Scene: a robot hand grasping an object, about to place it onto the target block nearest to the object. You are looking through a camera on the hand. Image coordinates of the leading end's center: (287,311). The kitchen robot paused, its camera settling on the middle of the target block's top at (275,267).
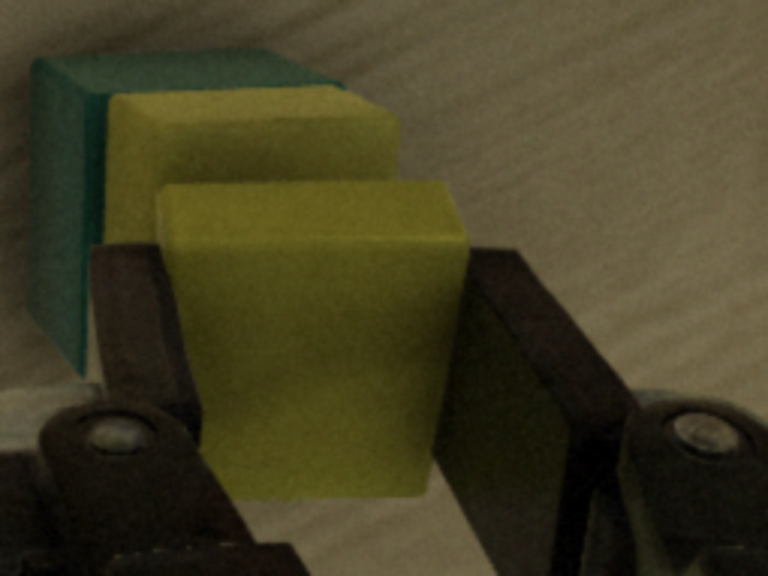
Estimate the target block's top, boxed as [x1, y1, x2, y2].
[144, 113, 406, 421]
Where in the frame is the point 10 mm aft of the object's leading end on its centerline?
(304,373)
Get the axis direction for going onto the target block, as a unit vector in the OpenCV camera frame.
[-0.26, -0.26, 0.93]
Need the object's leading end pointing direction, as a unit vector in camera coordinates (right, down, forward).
[-0.03, -0.55, 0.84]
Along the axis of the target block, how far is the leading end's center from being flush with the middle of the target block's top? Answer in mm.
9.0 mm
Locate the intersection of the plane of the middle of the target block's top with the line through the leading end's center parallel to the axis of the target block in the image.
(253,284)
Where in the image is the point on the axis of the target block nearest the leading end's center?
(310,294)
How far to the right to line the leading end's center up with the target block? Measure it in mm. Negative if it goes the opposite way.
2.5
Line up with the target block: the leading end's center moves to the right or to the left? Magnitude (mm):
2.5 mm right
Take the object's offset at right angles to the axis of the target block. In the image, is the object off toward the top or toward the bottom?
Bottom
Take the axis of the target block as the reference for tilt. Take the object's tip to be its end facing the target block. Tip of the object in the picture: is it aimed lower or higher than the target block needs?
higher
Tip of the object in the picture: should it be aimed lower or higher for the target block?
lower
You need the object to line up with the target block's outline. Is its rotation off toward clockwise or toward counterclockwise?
It's off toward counterclockwise.
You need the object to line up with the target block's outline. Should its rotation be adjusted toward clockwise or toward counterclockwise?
It should be adjusted toward clockwise.
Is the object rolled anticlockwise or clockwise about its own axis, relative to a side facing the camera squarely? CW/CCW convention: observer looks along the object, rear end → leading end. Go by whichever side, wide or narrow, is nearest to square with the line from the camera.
clockwise
